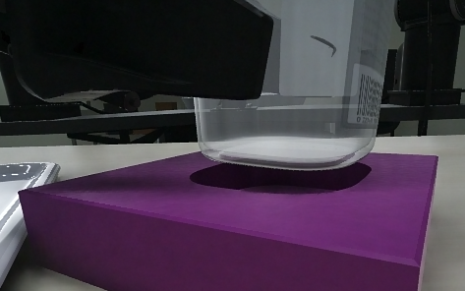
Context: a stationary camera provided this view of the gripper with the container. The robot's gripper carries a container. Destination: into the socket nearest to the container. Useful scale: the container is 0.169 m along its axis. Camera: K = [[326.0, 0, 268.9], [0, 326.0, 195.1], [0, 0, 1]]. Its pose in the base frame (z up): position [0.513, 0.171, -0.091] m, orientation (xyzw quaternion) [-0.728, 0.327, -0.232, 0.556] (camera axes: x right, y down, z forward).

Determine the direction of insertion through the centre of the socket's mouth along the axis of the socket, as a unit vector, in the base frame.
[0.00, 0.00, -1.00]
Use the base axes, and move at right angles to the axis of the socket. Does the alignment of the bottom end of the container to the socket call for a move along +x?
No
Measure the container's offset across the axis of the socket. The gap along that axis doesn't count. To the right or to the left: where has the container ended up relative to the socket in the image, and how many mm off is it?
To the right, 2 mm
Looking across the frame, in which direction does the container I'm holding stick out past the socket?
To the right.
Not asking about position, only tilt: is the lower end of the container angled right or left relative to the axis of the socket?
Left
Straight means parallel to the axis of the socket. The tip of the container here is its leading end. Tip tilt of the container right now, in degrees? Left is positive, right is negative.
+2°
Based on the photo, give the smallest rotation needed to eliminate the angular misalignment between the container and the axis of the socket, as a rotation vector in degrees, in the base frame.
[-2, -1, 0]
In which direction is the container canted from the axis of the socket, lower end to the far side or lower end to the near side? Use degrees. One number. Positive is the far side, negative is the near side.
+1
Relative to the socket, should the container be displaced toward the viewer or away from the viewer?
Toward the viewer
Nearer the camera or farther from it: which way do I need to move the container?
Nearer the camera.
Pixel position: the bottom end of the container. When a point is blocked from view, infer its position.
(288, 154)
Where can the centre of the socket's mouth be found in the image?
(282, 170)
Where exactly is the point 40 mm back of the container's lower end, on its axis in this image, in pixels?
(290, 42)
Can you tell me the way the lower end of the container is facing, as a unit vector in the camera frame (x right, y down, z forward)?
[-0.01, 0.96, 0.29]
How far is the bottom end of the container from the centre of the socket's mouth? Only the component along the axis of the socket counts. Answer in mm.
5 mm
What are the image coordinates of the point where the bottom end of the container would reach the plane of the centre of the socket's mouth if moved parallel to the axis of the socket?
(288, 168)
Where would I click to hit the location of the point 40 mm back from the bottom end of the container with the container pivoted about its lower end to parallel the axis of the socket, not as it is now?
(287, 42)
